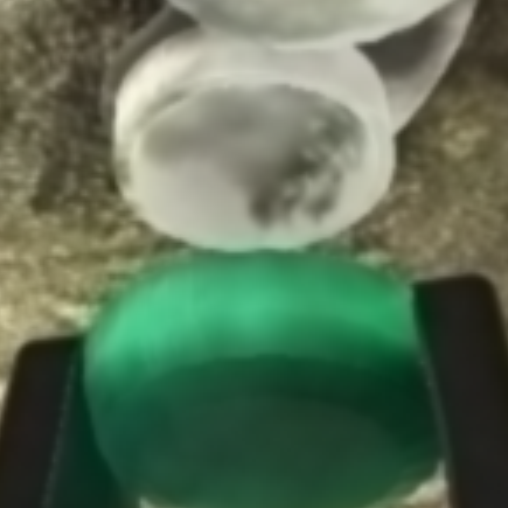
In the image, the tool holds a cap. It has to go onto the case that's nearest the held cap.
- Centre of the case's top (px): (253, 170)
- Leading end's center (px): (264, 355)
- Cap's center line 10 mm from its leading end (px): (269, 462)
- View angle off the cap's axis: 58.0°
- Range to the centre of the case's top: 13.0 cm
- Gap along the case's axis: 18.0 mm

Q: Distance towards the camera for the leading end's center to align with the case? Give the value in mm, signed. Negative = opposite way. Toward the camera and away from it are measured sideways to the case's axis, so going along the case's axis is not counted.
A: 3.7

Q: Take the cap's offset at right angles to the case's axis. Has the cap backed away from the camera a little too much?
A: Yes
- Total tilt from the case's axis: 1.1°
